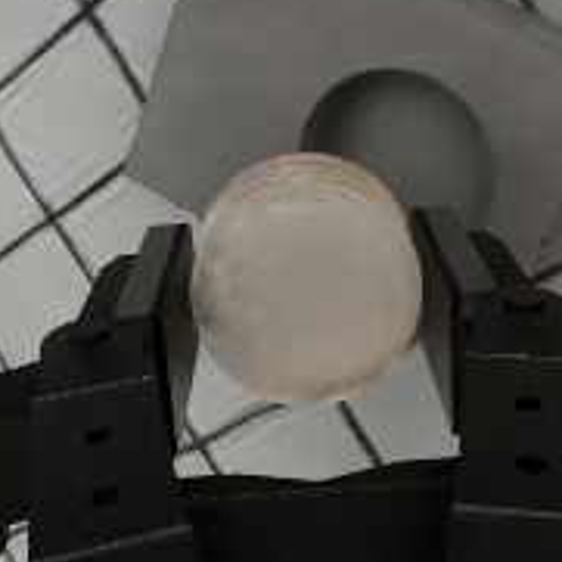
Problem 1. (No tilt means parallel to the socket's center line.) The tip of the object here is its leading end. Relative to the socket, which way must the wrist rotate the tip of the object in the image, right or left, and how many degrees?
Right, 24 degrees
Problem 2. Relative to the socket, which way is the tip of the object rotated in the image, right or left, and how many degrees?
Left, 24 degrees
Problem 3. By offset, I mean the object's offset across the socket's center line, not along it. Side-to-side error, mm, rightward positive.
-7 mm
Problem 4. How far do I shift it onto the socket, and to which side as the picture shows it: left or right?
7 mm to the right
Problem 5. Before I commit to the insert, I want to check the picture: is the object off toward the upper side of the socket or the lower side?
It's off toward the lower side in the picture.
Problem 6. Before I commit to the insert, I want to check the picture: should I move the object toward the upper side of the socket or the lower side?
Move it toward the upper side in the picture.
